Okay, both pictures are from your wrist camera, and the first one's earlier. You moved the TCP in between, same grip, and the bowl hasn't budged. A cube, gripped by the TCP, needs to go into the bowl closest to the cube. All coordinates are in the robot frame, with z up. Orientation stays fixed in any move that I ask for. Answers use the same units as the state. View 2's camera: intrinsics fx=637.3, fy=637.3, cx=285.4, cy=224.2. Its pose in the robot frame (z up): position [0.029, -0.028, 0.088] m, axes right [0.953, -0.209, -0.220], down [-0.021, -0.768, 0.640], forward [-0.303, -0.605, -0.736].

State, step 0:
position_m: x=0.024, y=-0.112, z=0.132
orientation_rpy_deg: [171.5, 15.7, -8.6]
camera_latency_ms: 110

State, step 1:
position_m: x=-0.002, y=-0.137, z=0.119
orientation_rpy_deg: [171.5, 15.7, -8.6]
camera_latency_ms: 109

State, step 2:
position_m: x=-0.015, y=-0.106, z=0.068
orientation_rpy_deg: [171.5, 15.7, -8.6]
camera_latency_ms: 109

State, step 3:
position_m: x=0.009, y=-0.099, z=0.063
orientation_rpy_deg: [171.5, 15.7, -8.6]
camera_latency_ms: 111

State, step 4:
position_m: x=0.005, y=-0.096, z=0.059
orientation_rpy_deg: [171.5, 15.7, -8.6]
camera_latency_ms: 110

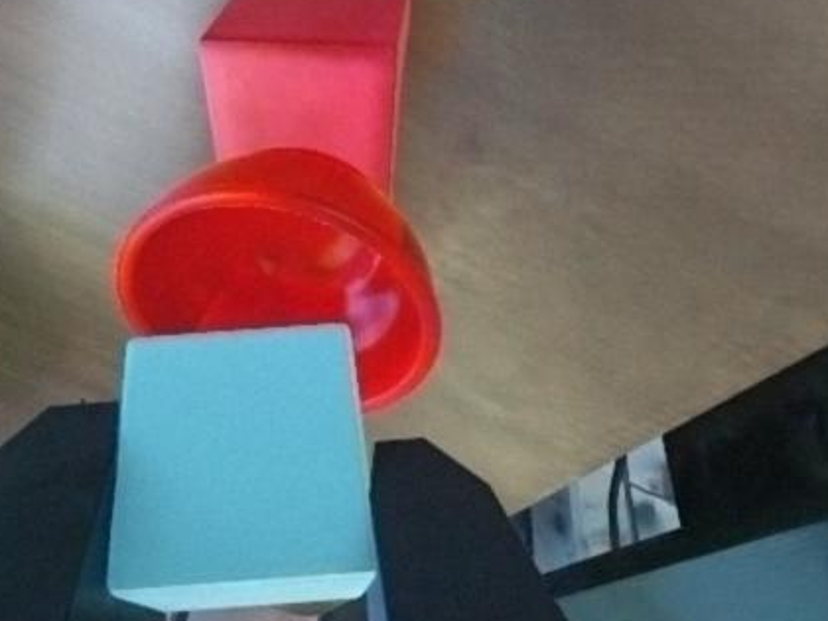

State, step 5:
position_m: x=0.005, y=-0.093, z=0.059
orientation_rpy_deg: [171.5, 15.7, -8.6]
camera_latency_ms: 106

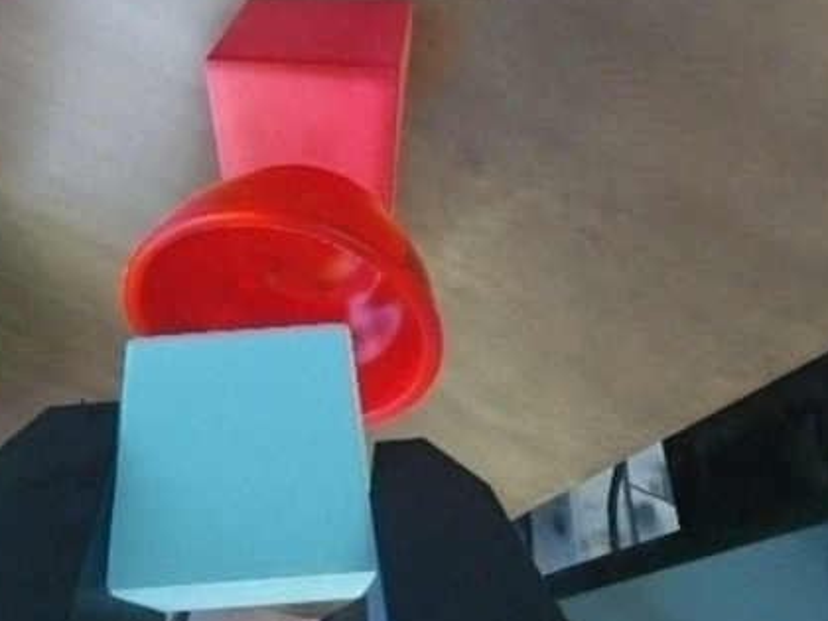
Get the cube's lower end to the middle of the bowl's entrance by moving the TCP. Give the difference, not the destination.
x=-0.002, y=-0.011, z=-0.014
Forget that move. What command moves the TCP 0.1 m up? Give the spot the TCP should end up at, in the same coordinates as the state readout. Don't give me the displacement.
x=0.005, y=-0.093, z=0.159
